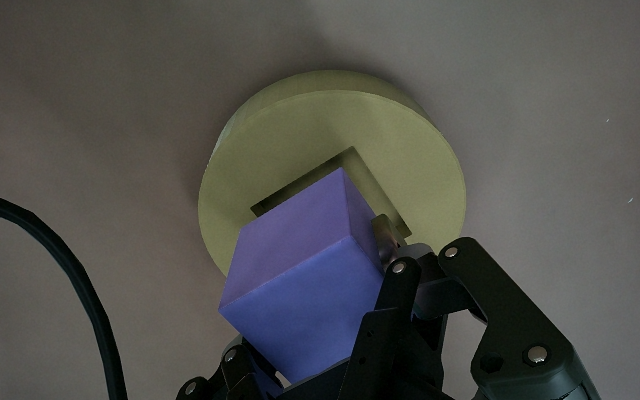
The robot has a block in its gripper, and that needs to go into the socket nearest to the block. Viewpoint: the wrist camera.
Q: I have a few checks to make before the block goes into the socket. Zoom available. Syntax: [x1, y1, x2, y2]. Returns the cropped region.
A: [130, 50, 480, 400]
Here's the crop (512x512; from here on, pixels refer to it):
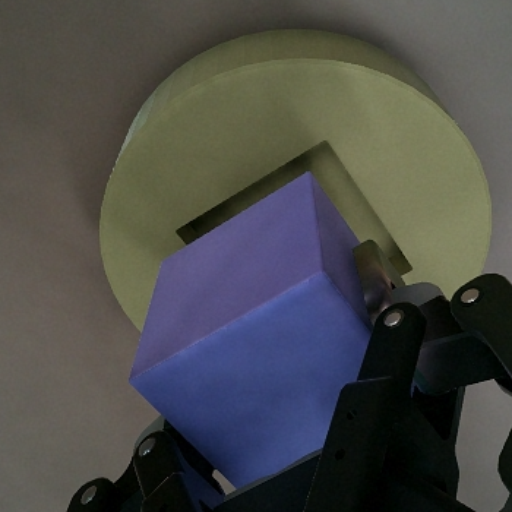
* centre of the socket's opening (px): (297, 250)
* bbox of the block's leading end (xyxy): [160, 169, 402, 375]
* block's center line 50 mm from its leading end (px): (287, 378)
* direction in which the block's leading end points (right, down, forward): [-0.01, -0.46, 0.89]
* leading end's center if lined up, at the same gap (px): (301, 285)
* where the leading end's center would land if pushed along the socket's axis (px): (281, 246)
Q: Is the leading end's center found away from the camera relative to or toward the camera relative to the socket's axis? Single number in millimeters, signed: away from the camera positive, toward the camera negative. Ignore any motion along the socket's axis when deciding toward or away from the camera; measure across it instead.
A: -2.7
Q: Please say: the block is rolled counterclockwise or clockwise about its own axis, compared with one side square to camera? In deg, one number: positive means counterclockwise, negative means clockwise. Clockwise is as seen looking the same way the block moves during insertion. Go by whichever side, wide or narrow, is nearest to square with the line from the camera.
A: 31.8
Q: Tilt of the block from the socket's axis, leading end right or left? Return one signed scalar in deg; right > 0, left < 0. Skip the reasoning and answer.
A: 1.2
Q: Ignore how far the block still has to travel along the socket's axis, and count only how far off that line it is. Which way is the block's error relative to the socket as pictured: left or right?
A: Left
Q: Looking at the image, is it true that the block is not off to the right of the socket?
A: Yes
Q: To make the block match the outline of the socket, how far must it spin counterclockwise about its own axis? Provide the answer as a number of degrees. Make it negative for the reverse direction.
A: -0.5
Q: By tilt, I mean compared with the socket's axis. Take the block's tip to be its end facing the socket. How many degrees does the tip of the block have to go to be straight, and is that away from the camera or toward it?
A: 3.2°, toward the camera
